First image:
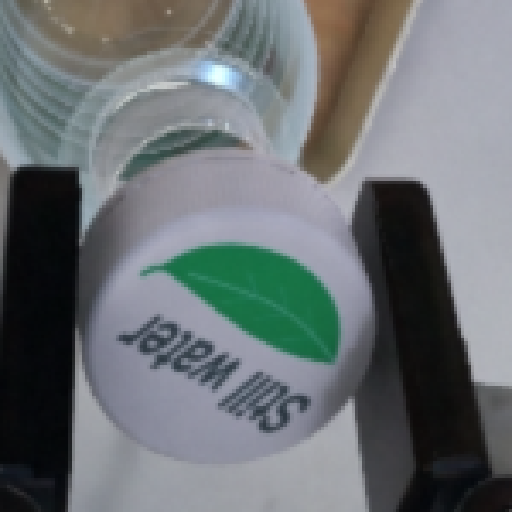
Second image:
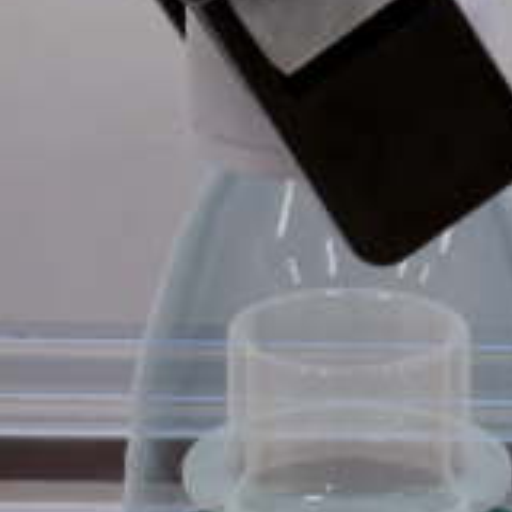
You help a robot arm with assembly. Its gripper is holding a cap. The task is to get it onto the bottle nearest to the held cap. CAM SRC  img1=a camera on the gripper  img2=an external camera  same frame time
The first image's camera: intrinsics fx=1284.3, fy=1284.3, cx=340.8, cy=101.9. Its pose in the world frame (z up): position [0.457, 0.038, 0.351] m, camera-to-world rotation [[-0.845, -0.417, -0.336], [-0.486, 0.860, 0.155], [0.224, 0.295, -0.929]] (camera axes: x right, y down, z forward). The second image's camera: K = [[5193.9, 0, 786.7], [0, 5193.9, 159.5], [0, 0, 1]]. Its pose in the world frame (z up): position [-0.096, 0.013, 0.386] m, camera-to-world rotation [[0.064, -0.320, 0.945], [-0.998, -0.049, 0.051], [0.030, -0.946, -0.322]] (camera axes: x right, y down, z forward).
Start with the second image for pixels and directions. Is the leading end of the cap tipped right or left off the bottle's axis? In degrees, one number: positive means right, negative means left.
+4
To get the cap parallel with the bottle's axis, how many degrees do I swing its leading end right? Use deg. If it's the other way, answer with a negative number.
-4
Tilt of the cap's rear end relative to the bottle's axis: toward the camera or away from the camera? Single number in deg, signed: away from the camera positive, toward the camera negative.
0
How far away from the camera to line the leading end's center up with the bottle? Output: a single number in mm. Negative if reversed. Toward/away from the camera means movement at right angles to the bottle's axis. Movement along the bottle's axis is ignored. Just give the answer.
-0.1
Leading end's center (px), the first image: (217, 275)
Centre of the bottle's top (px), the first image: (195, 206)
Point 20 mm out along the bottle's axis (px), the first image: (215, 269)
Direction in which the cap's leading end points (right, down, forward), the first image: [-0.20, -0.35, 0.91]
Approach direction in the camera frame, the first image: [-0.22, -0.29, 0.93]
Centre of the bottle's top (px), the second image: (348, 327)
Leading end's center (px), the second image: (348, 129)
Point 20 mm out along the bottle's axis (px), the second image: (348, 146)
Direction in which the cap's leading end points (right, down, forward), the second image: [0.03, 0.94, 0.33]
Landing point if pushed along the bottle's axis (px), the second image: (348, 327)
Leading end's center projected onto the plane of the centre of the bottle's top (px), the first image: (195, 206)
